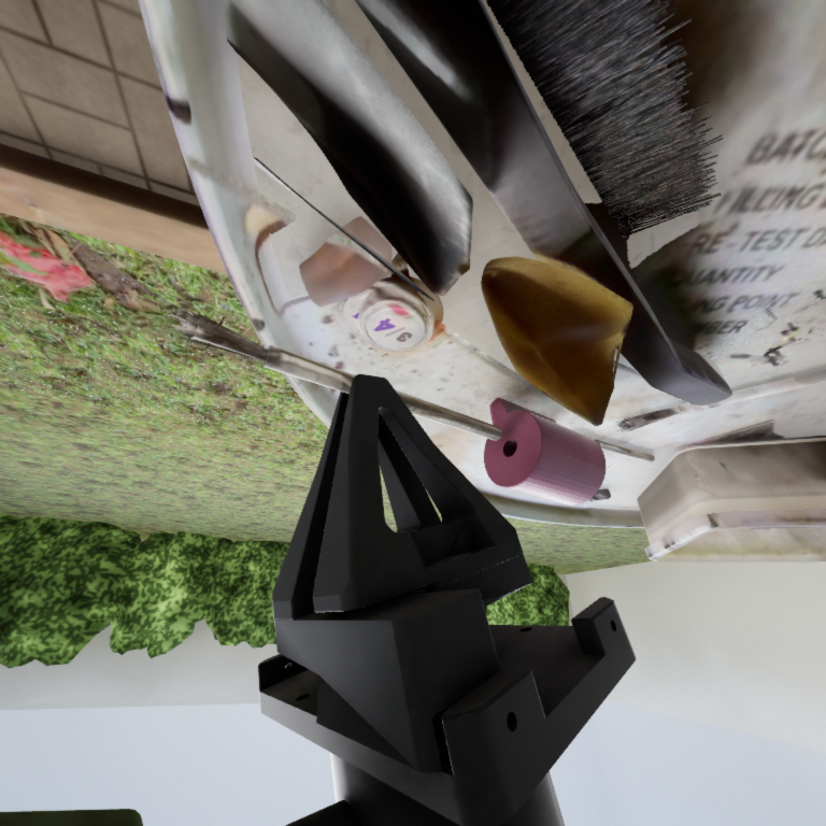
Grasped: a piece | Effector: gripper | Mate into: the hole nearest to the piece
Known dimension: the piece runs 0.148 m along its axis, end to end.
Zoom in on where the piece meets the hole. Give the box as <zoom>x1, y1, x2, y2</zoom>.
<zoom>420, 390, 530, 500</zoom>
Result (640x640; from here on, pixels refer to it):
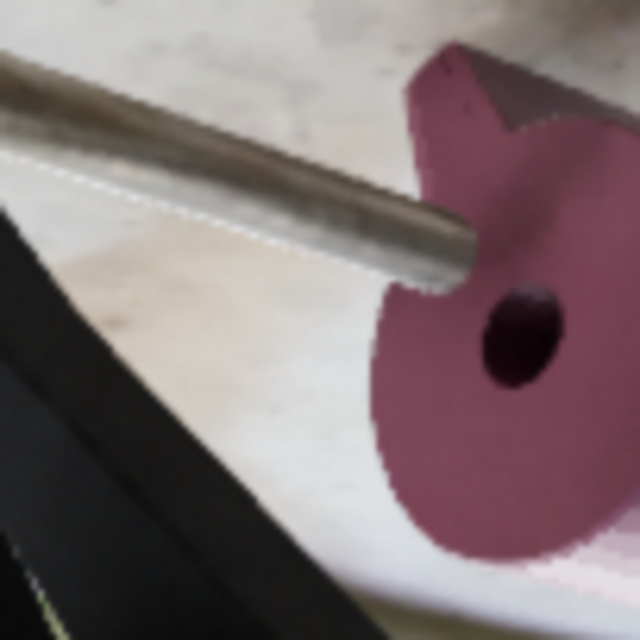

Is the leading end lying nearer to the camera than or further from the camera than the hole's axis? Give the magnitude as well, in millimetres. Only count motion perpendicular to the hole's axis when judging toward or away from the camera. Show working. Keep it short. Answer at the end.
Leading end at (452, 255), hole at (521, 335)
Gap along the axis ≈ 3.5 mm
Pushed straight in, it lands at (481, 265)
Its miss has a component of 60.4 px further from the camera
Scale that way ≈ 7.54 px/mm
Offset = 60.4 / 7.54 = 8.0 mm
=> 8.0 mm further

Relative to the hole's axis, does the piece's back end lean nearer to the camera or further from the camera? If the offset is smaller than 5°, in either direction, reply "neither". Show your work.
If it were straight, the piece would be seen about 51° from end-on
It's seen about 40° from end-on
Its back end leans 51 - 40 = 11° nearer to the camera, so its leading end points further from the camera
=> Nearer
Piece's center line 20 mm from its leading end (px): (307, 200)
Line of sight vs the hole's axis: 48°
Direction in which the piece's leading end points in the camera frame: [0.77, 0.27, 0.58]
